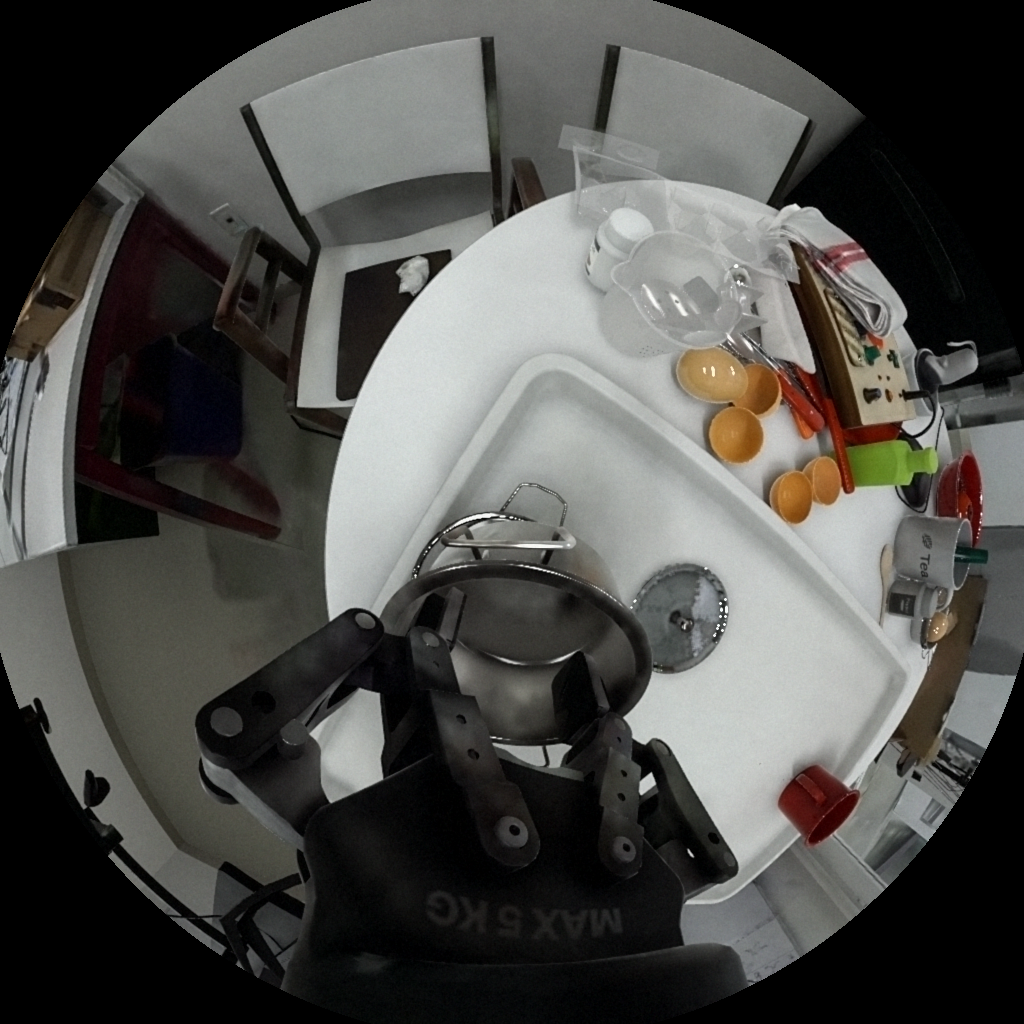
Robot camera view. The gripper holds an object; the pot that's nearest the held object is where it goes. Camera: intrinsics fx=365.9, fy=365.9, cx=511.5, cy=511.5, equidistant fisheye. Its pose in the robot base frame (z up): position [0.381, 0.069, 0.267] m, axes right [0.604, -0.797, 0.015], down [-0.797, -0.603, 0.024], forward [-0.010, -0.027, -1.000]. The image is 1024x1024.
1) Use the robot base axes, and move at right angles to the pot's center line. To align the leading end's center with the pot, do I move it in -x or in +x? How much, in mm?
-x, 15 mm
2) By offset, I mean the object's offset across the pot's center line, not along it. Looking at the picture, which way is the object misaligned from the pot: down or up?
Up
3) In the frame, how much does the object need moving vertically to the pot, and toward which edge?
8 mm, toward the bottom edge
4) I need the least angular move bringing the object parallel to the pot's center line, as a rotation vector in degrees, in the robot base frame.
[-8, 24, 0]
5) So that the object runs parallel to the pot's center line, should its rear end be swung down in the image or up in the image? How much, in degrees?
Up, 24°
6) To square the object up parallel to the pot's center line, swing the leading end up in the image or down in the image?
Down
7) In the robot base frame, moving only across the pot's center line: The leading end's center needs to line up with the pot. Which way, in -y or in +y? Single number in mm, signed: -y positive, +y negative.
-6
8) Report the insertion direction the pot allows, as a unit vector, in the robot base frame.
[0.00, 0.00, -1.00]
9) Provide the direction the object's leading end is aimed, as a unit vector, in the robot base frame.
[0.40, 0.13, -0.91]
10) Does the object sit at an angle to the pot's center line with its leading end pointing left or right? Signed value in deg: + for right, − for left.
8
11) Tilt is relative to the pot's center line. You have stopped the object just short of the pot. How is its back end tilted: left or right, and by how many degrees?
Left, 8°
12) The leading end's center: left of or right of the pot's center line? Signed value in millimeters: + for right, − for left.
13
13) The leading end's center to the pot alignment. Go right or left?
Left
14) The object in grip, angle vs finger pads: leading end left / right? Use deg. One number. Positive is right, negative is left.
1
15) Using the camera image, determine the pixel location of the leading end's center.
(522, 602)
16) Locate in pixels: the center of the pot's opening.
(494, 600)
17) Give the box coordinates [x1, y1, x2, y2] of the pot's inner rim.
[415, 518, 576, 673]
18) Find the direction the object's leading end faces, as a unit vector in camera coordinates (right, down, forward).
[0.13, -0.42, 0.90]
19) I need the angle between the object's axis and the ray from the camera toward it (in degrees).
40°
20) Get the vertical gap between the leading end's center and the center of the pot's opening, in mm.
34 mm
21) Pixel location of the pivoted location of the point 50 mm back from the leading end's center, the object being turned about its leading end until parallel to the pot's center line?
(529, 644)
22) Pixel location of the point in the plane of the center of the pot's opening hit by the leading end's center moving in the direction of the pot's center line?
(519, 585)
